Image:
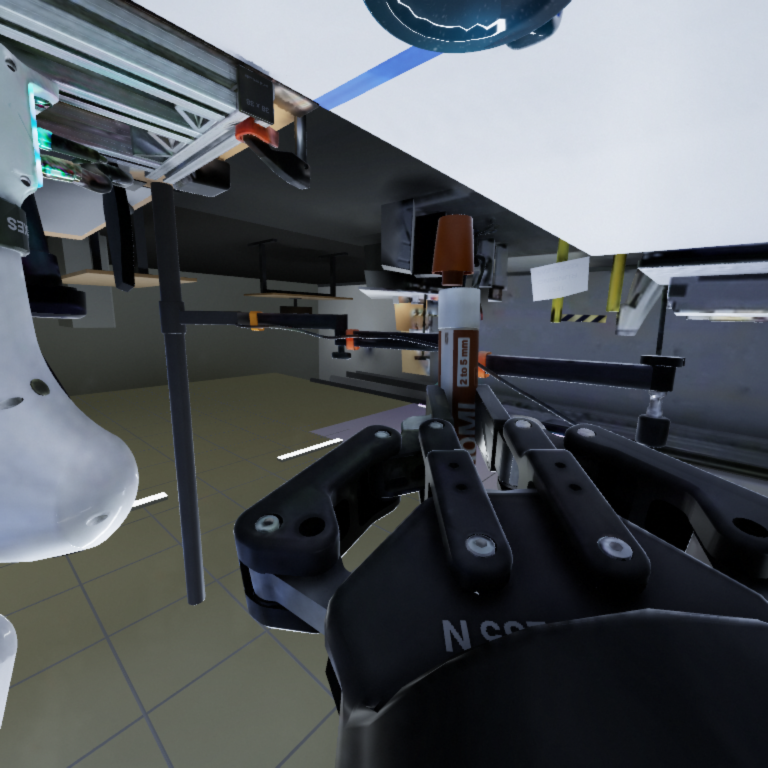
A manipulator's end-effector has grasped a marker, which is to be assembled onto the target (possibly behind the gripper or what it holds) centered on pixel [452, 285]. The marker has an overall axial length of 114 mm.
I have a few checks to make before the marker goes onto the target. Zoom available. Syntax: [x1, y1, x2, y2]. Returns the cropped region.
[430, 270, 530, 370]
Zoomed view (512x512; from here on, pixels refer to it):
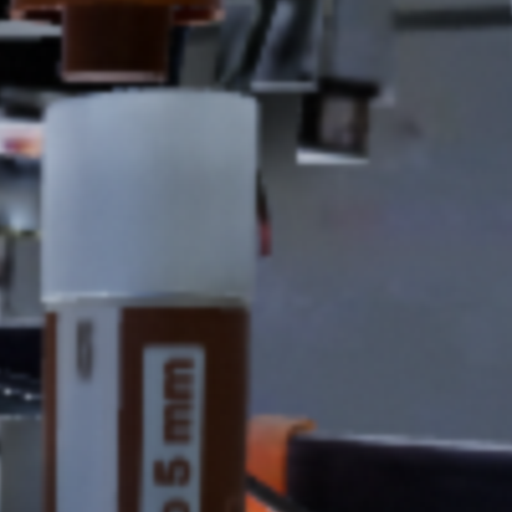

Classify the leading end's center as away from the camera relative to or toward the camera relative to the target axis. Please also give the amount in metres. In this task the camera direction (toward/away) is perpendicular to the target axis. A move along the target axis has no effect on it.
Unclear from this view: somewhere between 0.0200 m toward and 0.0030 m away. I'd look again from closer, or from another side.

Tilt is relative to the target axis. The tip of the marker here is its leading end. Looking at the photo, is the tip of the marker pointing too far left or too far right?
It's pointing too far left.

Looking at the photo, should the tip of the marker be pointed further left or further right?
It should be pointed further right.

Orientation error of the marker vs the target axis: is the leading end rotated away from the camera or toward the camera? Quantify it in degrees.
Away, 5°

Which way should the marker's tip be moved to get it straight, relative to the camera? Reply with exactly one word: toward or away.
toward
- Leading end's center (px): (149,105)
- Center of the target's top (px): (113,77)
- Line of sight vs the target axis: 85°
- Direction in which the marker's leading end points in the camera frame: [0.00, -1.00, -0.09]
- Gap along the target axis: 0.0027 m
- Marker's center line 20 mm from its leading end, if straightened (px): (137,341)
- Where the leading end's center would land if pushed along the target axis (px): (151,72)
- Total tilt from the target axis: 5°
